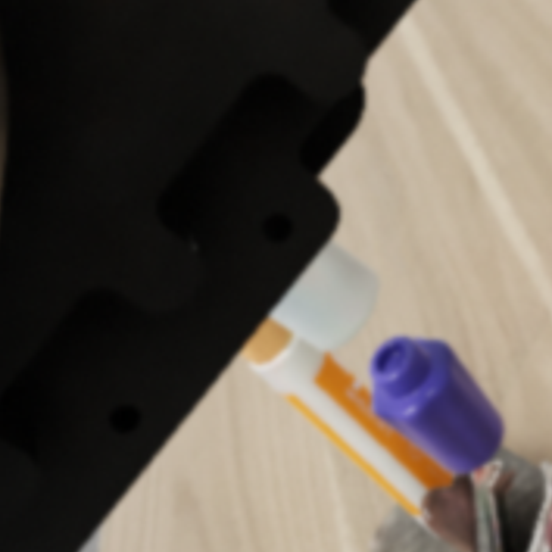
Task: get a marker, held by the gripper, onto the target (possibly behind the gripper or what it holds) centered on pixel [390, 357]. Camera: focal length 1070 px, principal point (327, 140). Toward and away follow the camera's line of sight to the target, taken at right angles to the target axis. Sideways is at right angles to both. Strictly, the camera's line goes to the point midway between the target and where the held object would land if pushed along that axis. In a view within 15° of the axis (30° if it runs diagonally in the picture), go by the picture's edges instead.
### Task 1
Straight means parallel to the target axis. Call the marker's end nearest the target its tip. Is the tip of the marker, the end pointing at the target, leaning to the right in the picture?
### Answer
Yes
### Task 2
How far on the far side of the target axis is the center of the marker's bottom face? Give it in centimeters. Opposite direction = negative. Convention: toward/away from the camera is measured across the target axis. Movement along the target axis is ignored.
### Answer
-0.29
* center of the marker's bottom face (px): (346, 308)
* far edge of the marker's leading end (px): (330, 291)
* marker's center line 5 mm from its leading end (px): (326, 295)
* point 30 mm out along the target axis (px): (295, 260)
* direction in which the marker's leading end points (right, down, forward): [0.73, 0.56, 0.40]
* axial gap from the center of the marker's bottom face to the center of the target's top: 1.69 cm
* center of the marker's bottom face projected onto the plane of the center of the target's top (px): (399, 362)
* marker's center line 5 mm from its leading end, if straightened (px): (330, 292)
